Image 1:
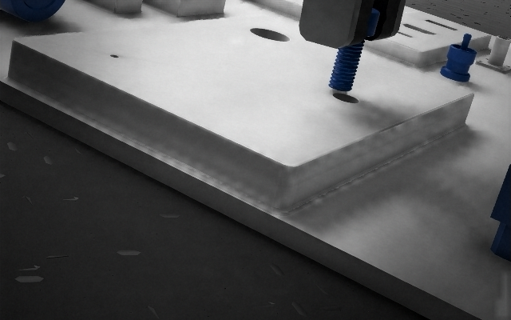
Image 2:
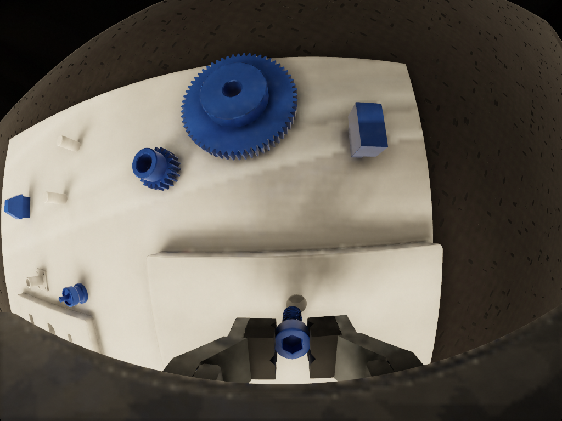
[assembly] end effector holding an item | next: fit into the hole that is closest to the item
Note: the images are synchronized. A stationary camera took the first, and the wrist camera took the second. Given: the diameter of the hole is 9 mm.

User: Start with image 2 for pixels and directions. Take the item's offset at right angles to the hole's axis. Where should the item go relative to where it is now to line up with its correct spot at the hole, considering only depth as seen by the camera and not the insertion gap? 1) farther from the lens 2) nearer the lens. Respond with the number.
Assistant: 2

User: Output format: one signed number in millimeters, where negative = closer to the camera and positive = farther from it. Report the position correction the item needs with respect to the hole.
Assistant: -4.1

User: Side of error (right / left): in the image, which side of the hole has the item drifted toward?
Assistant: Left
